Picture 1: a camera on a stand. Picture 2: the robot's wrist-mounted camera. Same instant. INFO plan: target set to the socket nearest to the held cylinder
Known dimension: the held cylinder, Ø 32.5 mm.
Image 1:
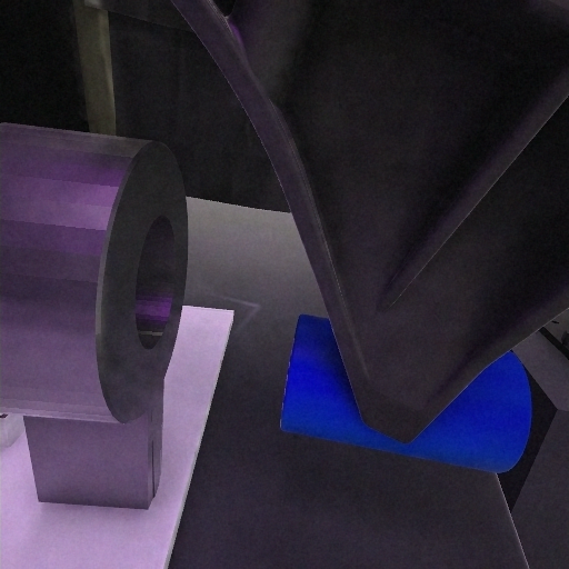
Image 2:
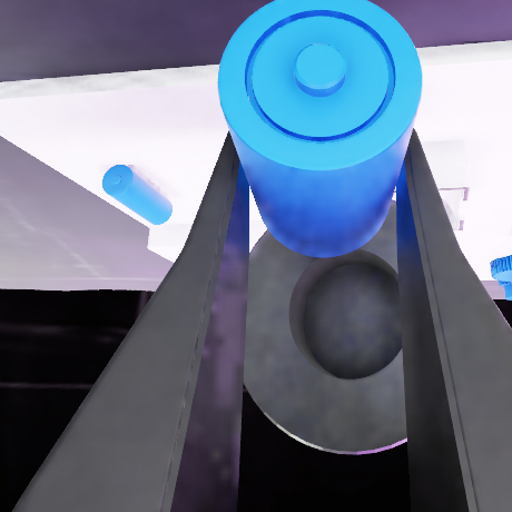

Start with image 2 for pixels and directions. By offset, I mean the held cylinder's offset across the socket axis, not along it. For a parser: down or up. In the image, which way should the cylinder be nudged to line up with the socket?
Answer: down
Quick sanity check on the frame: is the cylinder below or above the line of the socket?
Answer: Above
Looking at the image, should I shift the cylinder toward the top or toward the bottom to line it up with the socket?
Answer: Shift it toward the bottom of the image.
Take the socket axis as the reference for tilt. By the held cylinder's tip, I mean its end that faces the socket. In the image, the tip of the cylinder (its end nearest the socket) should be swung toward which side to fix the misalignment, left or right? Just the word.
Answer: right
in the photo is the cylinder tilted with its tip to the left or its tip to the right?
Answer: left
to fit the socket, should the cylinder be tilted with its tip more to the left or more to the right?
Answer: right
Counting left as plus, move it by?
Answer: -1 mm
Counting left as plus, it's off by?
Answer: 1 mm
